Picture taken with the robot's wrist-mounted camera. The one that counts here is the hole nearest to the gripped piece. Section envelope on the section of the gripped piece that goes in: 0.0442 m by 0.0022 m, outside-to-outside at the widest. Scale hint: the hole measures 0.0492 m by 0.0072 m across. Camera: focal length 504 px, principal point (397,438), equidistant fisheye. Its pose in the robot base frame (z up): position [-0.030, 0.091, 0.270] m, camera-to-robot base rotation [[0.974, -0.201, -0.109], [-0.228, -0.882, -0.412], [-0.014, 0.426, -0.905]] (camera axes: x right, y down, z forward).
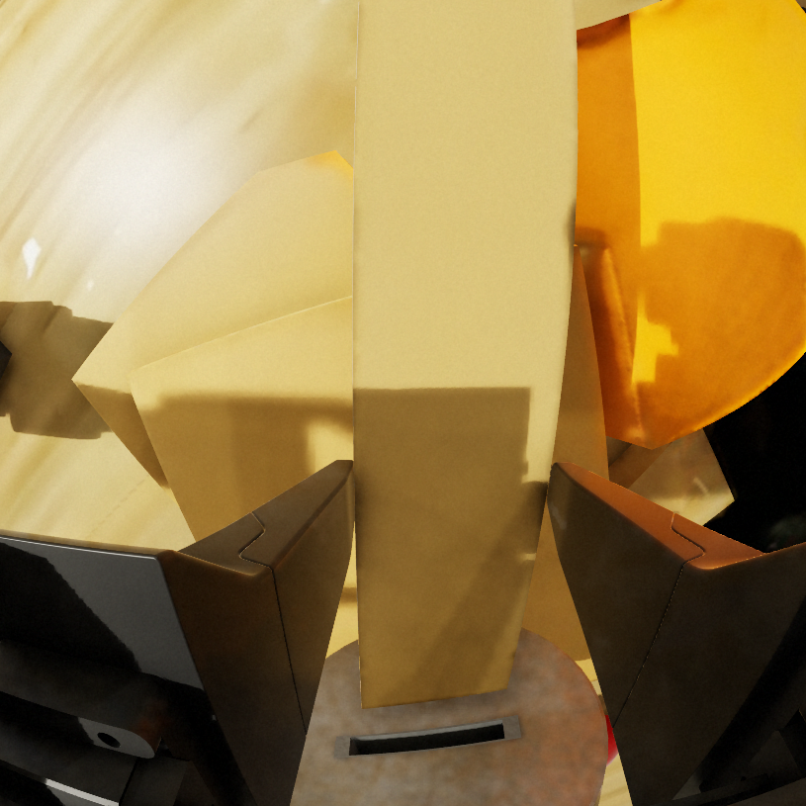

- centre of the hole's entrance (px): (425,740)
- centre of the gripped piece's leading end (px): (435,699)
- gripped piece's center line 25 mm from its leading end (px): (441,643)
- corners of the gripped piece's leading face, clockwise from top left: (361,703), (504,686), (506,691), (361,709)
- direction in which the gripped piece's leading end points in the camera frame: [-0.02, 0.92, 0.38]
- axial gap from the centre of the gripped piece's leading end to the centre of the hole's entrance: 14 mm
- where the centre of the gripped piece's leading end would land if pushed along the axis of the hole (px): (443,722)
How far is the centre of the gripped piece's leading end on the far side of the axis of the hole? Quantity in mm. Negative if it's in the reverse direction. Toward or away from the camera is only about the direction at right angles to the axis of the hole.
4
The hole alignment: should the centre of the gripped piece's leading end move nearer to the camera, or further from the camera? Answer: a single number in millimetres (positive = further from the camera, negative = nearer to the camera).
-4
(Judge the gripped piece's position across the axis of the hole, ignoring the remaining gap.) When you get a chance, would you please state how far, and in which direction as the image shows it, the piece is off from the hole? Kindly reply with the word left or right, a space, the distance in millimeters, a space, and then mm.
right 7 mm
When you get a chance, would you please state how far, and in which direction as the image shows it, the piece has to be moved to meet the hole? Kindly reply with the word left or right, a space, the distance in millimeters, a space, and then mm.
left 7 mm
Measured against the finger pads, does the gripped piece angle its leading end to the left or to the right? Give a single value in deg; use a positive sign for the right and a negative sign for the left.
-1
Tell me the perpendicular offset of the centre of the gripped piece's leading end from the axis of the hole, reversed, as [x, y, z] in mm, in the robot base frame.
[-5.9, 0.0, 5.9]
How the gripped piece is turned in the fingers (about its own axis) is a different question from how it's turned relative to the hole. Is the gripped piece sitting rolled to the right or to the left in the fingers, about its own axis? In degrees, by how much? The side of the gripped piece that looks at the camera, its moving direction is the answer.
10 degrees right
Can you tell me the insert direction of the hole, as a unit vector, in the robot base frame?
[0.00, -1.00, 0.00]
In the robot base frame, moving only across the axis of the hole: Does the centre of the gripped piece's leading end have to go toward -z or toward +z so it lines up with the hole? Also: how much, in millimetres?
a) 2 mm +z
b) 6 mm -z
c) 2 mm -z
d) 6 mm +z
d
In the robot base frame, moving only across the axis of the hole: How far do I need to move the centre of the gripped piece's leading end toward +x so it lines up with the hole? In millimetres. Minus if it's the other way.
-6
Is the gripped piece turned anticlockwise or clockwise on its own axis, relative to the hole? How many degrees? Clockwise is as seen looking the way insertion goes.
10 degrees anticlockwise
